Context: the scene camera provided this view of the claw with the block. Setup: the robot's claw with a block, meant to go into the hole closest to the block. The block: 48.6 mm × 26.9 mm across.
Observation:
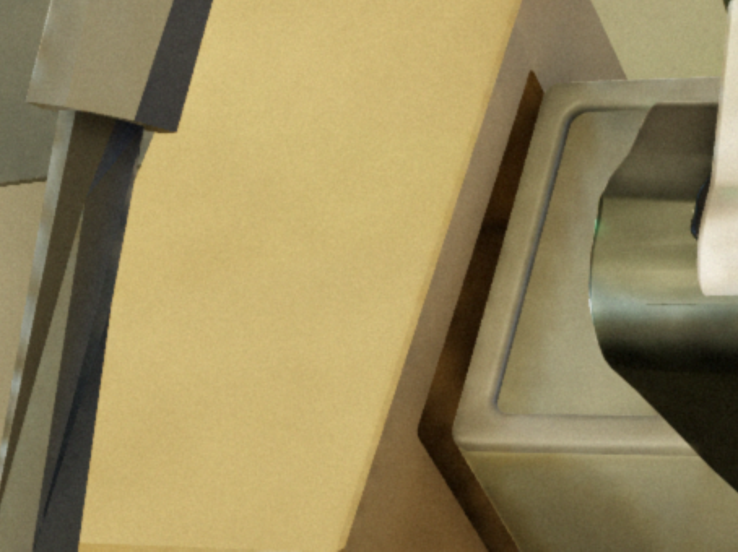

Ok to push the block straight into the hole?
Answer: Yes. It's lined up and straight, so guide it straight in.
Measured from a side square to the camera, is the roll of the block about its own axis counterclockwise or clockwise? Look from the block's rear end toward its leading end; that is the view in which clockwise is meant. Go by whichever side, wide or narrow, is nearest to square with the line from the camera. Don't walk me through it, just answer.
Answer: Clockwise
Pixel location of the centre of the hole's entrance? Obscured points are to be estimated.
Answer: [520, 320]
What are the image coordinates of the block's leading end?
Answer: [535, 323]
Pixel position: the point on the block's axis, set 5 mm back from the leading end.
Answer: [577, 323]
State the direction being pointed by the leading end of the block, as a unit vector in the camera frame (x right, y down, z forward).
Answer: [-0.90, 0.04, 0.43]
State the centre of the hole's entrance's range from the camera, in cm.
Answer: 31.8 cm
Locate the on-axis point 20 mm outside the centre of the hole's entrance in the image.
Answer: [688, 320]
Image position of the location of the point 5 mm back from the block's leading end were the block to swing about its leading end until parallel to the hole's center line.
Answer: [577, 323]
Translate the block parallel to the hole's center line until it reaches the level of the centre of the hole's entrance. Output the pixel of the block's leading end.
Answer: [521, 323]
